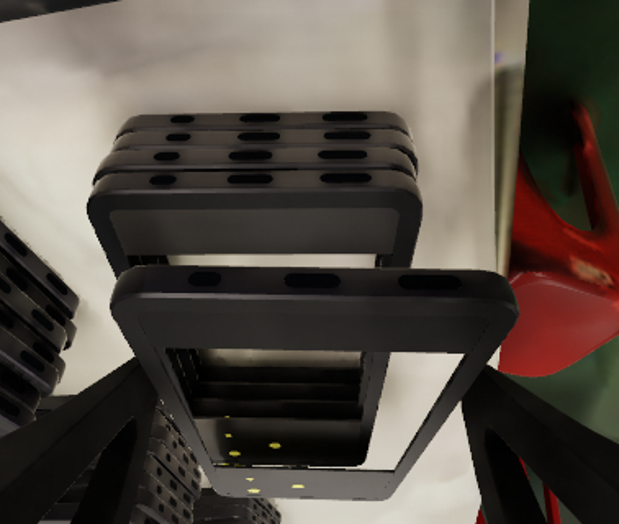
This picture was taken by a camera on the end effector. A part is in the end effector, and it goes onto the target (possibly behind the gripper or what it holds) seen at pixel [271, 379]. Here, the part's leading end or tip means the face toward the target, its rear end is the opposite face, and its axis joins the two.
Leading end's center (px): (305, 420)
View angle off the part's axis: 71 degrees
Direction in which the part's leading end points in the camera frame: [0.03, -0.80, 0.60]
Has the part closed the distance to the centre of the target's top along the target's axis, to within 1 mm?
No
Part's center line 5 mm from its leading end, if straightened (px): (305, 435)
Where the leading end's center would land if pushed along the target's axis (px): (305, 380)
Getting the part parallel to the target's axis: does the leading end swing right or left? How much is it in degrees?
0 degrees
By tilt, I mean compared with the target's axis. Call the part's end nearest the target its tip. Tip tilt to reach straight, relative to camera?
5° away from the camera.
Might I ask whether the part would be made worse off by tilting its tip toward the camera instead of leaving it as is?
Yes
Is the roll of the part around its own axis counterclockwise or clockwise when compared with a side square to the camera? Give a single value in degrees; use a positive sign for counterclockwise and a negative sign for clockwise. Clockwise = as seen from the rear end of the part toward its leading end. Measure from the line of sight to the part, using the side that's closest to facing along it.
-1
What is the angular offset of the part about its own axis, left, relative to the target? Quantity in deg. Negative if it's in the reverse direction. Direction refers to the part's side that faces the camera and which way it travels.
-1
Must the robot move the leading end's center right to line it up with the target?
No
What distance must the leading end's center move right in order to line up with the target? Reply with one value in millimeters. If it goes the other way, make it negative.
-11.3
